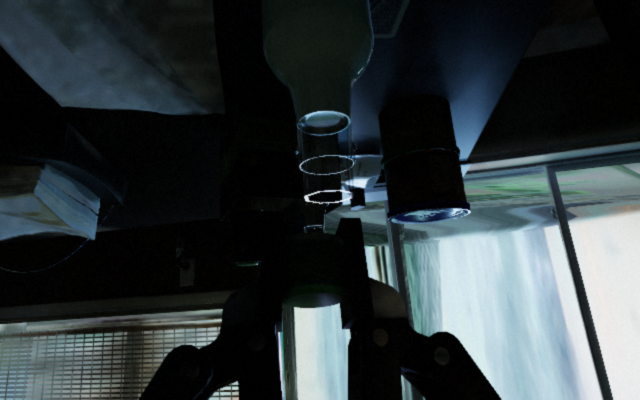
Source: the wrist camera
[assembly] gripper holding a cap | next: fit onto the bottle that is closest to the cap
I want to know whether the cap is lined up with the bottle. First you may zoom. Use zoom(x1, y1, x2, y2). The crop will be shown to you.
zoom(230, 180, 380, 330)
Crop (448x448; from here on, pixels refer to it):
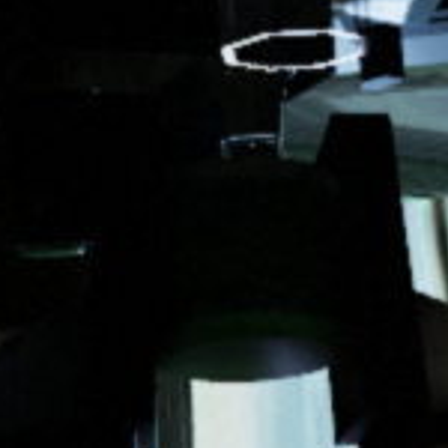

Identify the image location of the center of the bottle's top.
[296, 51]

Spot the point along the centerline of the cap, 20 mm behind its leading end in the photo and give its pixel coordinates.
[251, 355]

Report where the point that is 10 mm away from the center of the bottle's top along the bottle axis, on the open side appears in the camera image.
[302, 126]

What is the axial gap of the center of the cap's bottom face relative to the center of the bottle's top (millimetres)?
18.6 mm

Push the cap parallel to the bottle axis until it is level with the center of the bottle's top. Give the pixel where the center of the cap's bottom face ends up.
[235, 55]

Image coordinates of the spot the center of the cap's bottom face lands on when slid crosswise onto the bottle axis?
[307, 192]

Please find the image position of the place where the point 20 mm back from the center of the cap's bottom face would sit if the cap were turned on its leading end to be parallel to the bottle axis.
[253, 360]

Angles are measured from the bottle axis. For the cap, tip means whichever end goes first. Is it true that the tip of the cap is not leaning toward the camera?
Yes

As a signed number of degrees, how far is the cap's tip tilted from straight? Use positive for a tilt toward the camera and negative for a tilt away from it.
-16°

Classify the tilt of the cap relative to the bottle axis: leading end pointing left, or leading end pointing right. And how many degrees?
0°
